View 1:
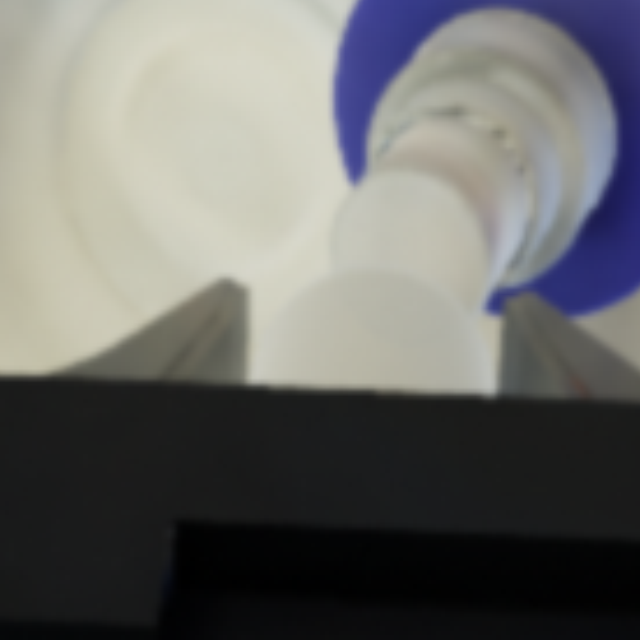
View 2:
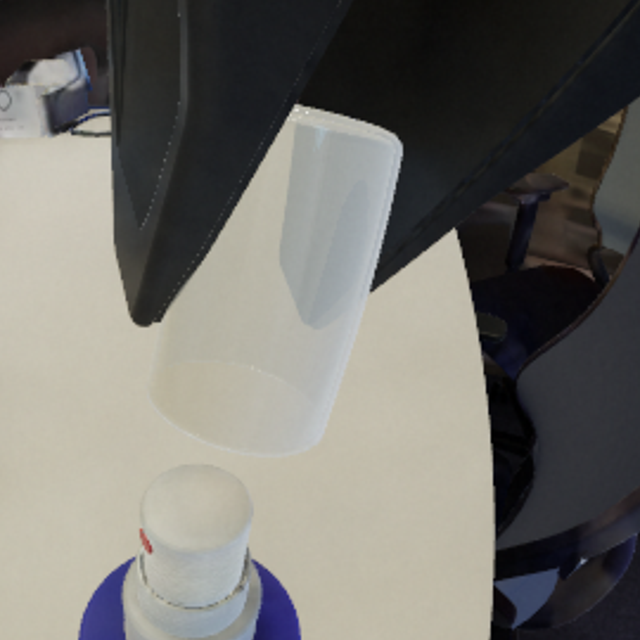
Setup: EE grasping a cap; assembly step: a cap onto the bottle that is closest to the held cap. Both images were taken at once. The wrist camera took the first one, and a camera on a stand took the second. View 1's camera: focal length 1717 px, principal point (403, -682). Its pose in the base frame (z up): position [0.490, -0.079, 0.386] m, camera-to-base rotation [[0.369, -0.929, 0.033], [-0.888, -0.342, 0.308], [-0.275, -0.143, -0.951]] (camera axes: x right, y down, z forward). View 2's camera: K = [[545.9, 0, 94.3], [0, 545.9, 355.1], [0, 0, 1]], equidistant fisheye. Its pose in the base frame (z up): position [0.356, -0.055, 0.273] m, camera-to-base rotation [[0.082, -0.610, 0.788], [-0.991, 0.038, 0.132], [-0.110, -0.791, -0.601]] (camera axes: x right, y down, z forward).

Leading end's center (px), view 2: (236, 402)
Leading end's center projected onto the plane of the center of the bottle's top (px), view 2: (225, 513)
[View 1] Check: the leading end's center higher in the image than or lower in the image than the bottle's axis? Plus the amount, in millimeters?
Lower, 3.5 mm
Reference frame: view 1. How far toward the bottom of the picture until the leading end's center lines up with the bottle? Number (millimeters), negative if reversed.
-3.5
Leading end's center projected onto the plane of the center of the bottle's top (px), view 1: (437, 300)
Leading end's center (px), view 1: (372, 402)
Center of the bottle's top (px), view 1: (407, 260)
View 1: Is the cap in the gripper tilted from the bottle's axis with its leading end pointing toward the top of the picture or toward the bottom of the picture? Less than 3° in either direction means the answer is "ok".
Down
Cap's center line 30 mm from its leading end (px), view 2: (295, 149)
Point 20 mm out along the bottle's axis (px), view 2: (199, 408)
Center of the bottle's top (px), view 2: (196, 504)
